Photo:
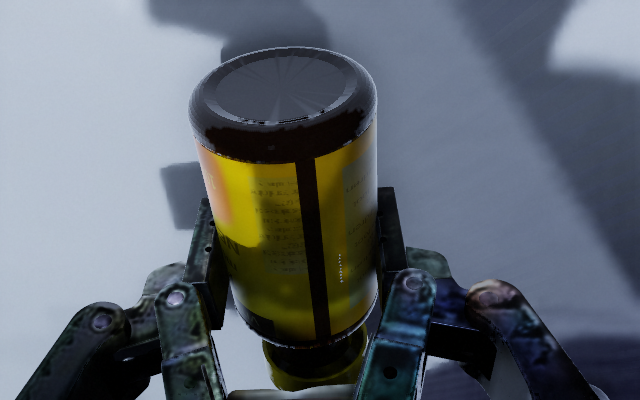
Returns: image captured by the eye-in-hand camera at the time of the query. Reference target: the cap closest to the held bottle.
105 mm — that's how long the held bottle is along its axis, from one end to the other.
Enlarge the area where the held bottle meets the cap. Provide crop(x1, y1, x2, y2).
crop(120, 40, 480, 400)
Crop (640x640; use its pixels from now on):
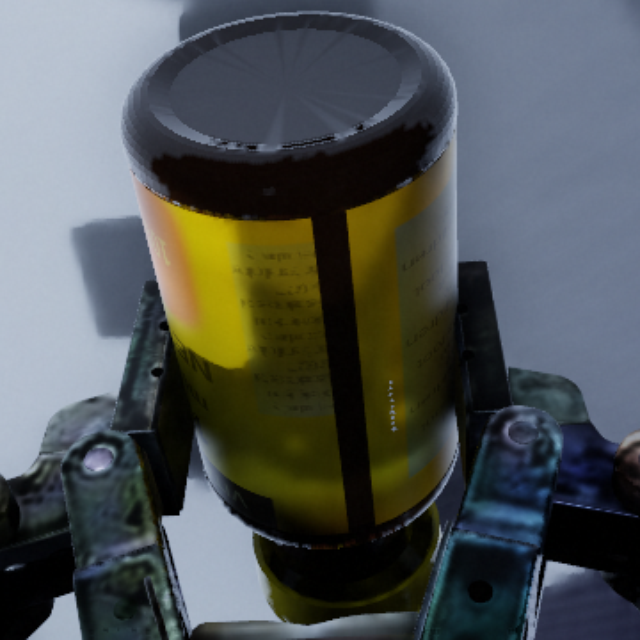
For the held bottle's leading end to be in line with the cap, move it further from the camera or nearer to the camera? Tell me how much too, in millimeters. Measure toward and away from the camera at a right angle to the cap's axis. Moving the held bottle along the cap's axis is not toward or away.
nearer, 0.4 mm
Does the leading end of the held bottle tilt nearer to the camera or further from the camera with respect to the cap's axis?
further
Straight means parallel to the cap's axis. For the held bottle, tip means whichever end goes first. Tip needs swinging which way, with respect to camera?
Toward the camera.
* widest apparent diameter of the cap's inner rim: 175 px
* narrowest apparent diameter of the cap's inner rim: 138 px
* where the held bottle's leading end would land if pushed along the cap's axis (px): (341, 526)
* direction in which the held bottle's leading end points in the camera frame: [0.07, 0.77, 0.64]
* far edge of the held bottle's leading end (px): (333, 466)
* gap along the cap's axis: 1.6 mm
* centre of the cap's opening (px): (345, 527)
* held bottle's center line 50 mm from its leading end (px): (319, 349)
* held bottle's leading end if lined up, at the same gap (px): (345, 522)
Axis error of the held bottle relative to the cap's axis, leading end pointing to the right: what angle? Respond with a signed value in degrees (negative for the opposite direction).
-1
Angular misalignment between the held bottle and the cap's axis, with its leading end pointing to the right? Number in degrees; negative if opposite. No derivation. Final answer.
-1
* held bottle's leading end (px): (341, 521)
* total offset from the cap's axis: 0.9 mm
